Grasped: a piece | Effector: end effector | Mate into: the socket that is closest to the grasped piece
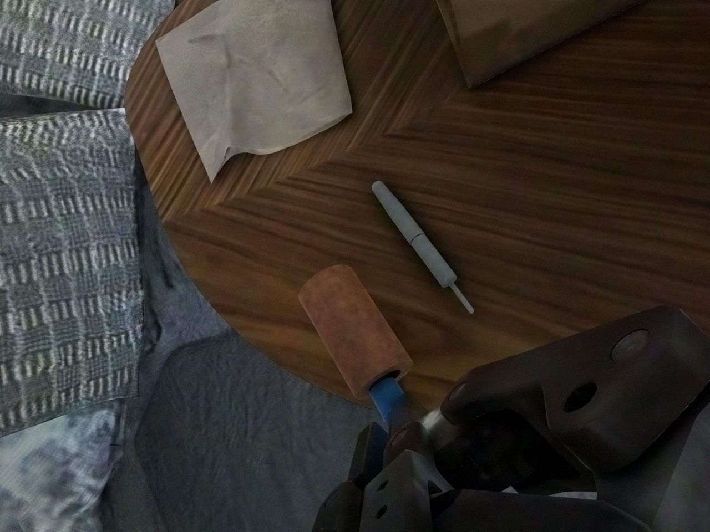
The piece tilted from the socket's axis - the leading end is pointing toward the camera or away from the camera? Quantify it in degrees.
6.5° away
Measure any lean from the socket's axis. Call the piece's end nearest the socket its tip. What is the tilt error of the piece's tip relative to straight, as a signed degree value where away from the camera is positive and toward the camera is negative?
+6.5°
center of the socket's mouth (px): [384, 380]
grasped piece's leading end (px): [382, 386]
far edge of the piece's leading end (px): [384, 390]
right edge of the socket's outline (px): [400, 370]
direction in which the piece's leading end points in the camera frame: [-0.47, -0.69, 0.55]
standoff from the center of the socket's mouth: 1 mm
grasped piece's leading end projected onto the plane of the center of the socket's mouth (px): [380, 383]
